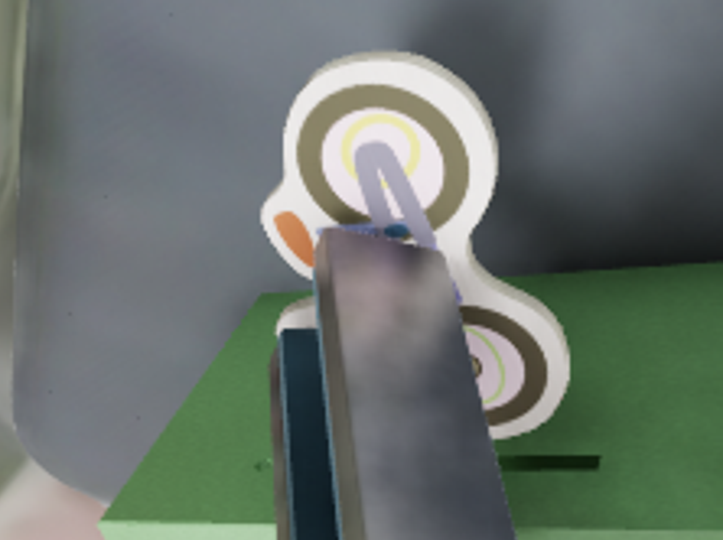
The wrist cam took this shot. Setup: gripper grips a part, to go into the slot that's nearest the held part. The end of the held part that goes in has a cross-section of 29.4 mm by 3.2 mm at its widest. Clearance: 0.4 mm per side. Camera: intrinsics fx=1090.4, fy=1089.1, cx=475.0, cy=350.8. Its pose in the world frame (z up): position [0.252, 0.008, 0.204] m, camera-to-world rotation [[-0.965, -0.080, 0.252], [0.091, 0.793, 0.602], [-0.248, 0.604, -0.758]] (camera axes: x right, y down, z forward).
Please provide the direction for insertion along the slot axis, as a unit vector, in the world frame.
[-0.16, 0.99, 0.00]

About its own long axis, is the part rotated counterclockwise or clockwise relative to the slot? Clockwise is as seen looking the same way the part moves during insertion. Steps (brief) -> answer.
Across its leading end, its midline runs from (464, 436) to (537, 429)
Matched to the slot, that would run from (465, 434) to (536, 432)
So it's rolled about 6° counterclockwise
Final answer: counterclockwise

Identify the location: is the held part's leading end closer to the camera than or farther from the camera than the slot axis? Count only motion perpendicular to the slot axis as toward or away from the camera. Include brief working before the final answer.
Leading end at (500, 433), slot at (518, 463)
Gap along the axis ≈ 10.3 mm
Pushed straight in, it lands at (513, 476)
Its miss has a component of 11.5 px closer to the camera
Scale that way ≈ 3.61 px/mm
Offset = 11.5 / 3.61 = 3.2 mm
Final answer: closer

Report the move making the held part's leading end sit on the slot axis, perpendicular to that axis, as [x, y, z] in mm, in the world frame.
[-0.1, 0.0, -3.5]

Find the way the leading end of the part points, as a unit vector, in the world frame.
[-0.17, 0.98, -0.02]

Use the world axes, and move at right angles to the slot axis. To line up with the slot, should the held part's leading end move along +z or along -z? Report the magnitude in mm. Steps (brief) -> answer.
Move right ≈ 1.6 mm, along [-0.90, -0.14, -0.41]
Move farther from the camera ≈ 3.2 mm, along [0.40, 0.06, -0.91]
z: 1.6 × -0.41 + 3.2 × -0.91 = -3.6 mm
Final answer: -z, 3.6 mm

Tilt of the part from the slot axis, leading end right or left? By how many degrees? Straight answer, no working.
right, 1°

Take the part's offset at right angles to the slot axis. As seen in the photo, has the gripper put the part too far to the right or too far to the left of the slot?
It has put it too far to the left.

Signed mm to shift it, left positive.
-1.6 mm

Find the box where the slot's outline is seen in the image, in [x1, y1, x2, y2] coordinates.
[438, 455, 601, 470]

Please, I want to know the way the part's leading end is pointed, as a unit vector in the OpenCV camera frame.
[0.26, 0.79, 0.56]

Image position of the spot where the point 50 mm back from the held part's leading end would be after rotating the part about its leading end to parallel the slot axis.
(423, 179)

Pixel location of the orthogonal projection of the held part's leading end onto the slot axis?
(505, 420)

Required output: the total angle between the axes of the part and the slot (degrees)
1°
